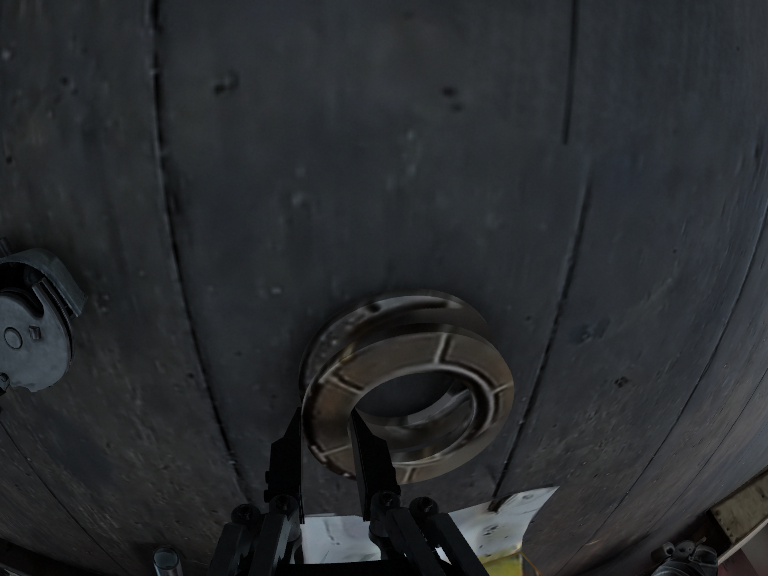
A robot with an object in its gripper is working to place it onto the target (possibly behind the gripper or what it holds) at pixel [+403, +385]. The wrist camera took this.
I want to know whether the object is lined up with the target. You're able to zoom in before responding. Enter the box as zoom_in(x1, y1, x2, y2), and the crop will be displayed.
zoom_in(250, 180, 590, 520)
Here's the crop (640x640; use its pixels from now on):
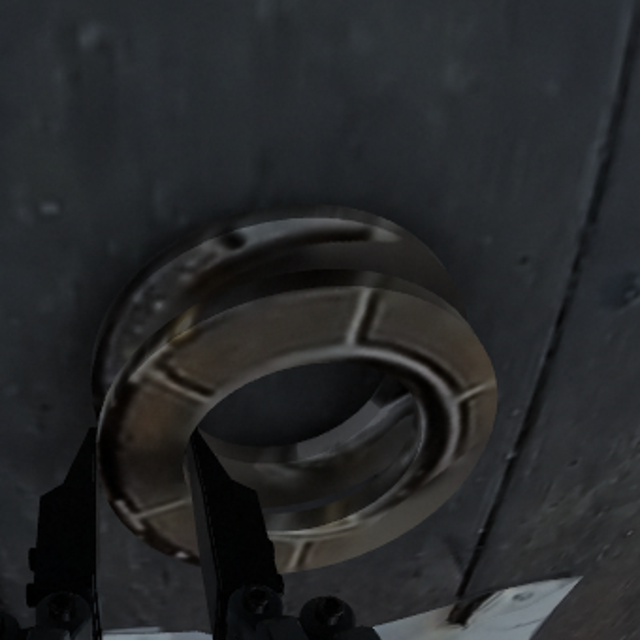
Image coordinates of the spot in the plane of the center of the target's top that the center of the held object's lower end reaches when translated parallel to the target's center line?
[289, 401]
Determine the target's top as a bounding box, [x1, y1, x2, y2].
[91, 217, 468, 509]
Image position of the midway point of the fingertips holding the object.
[141, 433]
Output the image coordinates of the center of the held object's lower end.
[300, 437]
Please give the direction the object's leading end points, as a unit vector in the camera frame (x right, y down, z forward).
[-0.16, -0.46, 0.88]
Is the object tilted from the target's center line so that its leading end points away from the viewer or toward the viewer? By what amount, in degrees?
Away, 1°
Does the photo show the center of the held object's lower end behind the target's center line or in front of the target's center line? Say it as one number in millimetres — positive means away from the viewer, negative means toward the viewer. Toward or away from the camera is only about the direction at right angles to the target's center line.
5.7
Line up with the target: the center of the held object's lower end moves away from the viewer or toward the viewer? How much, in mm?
Toward, 5.7 mm
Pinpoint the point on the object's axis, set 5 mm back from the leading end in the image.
[304, 451]
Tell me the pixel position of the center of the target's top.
[288, 386]
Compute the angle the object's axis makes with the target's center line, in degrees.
1°
